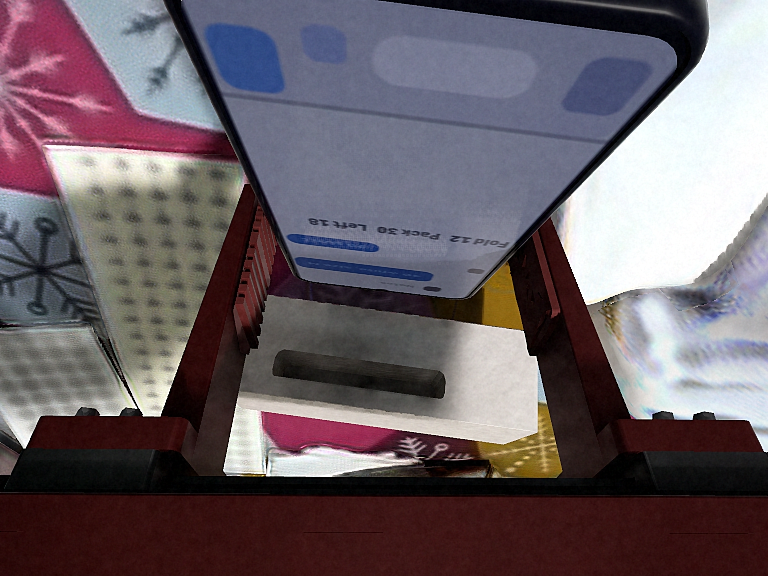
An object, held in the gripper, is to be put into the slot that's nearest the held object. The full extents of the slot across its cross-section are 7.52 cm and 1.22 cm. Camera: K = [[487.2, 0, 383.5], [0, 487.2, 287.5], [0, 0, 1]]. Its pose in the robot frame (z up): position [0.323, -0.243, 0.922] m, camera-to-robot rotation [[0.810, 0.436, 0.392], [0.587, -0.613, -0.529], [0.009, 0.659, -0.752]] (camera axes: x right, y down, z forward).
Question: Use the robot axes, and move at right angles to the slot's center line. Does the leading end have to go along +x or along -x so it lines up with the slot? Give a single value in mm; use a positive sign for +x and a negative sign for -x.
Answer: 0.7

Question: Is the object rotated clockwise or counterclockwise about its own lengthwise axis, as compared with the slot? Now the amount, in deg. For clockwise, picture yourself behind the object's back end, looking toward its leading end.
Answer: counterclockwise, 1°

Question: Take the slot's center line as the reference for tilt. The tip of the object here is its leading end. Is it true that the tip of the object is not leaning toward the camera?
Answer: Yes

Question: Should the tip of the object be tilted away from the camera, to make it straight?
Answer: No

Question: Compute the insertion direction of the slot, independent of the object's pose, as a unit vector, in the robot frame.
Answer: [0.49, -0.76, -0.43]

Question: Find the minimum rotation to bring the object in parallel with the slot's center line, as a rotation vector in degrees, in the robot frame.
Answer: [-7, -5, 0]

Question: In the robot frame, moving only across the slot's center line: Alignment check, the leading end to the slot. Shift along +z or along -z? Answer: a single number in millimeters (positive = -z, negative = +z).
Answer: -28.7

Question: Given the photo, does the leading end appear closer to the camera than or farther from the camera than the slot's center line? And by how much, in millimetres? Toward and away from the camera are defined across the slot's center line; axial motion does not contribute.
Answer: farther, 32.3 mm

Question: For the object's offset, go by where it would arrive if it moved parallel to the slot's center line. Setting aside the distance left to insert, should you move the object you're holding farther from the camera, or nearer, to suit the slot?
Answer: Nearer
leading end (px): (382, 282)
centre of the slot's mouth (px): (359, 373)
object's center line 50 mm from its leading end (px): (390, 241)
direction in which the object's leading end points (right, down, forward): [-0.05, 0.25, 0.97]
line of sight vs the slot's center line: 13°
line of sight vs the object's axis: 15°

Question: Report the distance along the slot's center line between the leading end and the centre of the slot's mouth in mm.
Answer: Can't tell exactly when looking along the axis: about 14 to 36 mm. A look from the side would help.
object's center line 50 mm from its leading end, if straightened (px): (391, 219)
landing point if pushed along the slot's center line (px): (379, 305)
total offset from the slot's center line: 32.8 mm
